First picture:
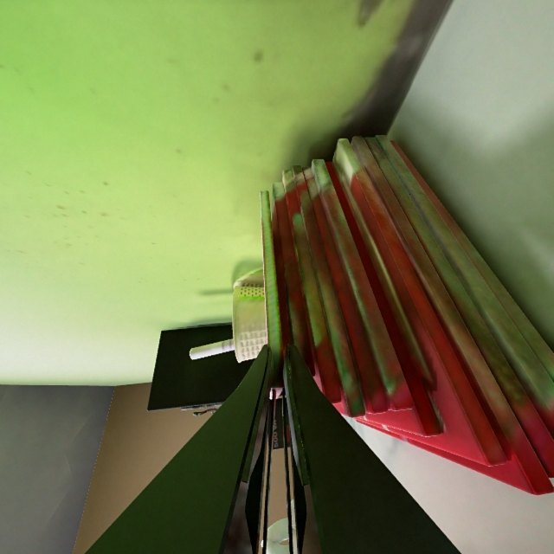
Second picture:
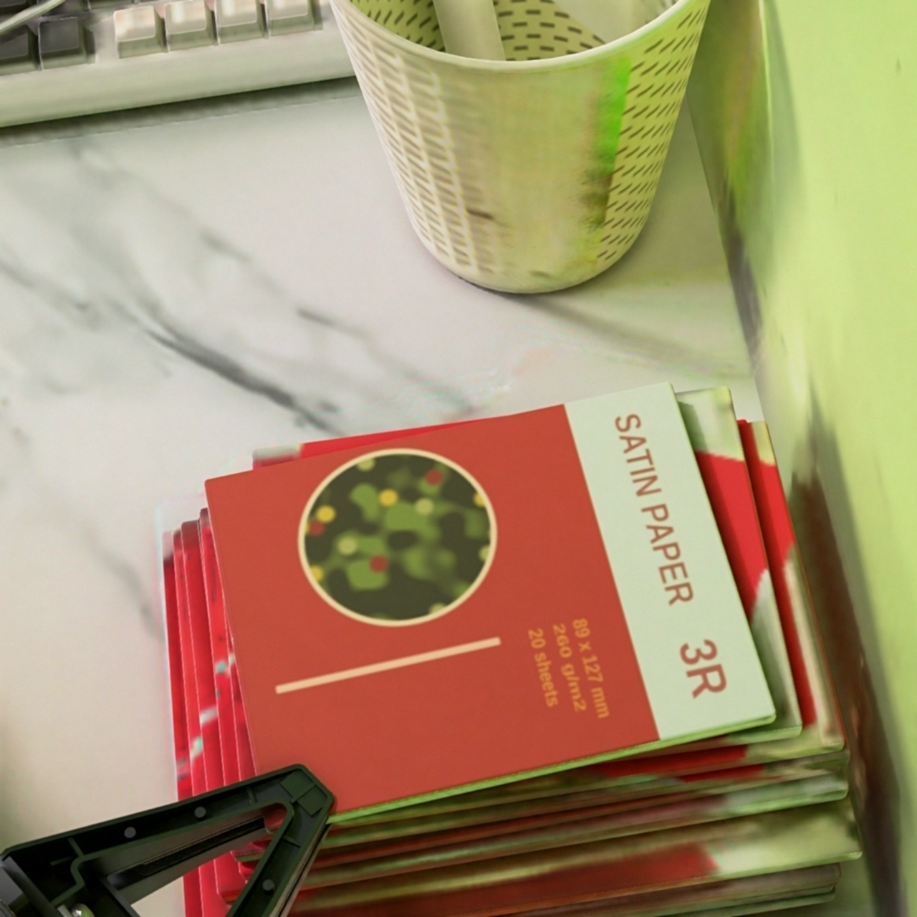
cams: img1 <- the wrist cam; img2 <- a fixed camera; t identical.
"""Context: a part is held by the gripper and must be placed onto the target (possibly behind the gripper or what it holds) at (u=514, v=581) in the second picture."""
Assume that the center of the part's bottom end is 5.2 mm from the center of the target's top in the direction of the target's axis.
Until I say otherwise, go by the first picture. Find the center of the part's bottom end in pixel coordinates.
(273, 297)

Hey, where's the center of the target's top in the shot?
(278, 289)

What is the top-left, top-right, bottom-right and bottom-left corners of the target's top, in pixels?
(272, 181), (298, 378), (283, 381), (270, 256)

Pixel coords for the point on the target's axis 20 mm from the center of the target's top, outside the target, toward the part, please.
(255, 291)

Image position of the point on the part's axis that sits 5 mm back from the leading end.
(267, 298)

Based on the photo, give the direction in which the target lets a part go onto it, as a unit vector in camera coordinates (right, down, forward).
[0.99, -0.07, 0.08]

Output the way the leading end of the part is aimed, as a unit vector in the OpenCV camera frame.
[1.00, -0.05, 0.07]

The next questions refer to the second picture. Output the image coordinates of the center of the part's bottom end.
(480, 602)

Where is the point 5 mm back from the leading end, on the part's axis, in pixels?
(480, 595)

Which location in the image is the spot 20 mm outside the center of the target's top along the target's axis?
(512, 552)

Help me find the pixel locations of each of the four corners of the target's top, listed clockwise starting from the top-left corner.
(249, 447), (729, 382), (805, 727), (278, 799)

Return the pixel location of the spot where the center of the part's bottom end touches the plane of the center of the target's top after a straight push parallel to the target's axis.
(481, 609)

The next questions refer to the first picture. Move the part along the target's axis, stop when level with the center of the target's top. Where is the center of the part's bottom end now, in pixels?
(279, 297)

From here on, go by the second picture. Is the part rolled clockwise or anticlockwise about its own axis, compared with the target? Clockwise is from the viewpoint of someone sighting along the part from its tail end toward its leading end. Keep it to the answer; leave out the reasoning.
anticlockwise

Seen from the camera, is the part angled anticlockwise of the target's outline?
Yes

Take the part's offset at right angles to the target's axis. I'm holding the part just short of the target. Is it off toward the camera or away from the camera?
It's off toward the camera.

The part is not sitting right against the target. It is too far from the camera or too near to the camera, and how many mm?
Too near to the camera, by 7.6 mm.

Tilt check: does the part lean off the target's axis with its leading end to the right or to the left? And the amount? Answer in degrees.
left, 1°

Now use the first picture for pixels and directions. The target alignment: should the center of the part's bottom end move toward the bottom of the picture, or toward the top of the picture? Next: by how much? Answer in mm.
up, 6.8 mm

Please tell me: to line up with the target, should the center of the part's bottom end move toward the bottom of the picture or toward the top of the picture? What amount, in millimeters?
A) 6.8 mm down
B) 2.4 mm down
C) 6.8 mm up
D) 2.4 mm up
C
